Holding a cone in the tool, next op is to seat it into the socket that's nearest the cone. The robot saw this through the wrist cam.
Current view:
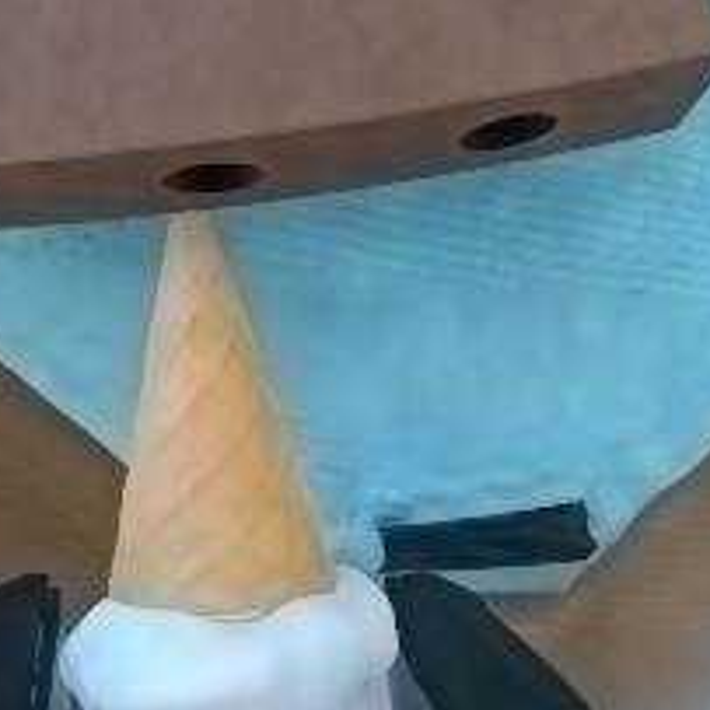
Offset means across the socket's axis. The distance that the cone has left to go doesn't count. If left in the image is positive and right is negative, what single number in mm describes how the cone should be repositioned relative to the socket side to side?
-3.8 mm
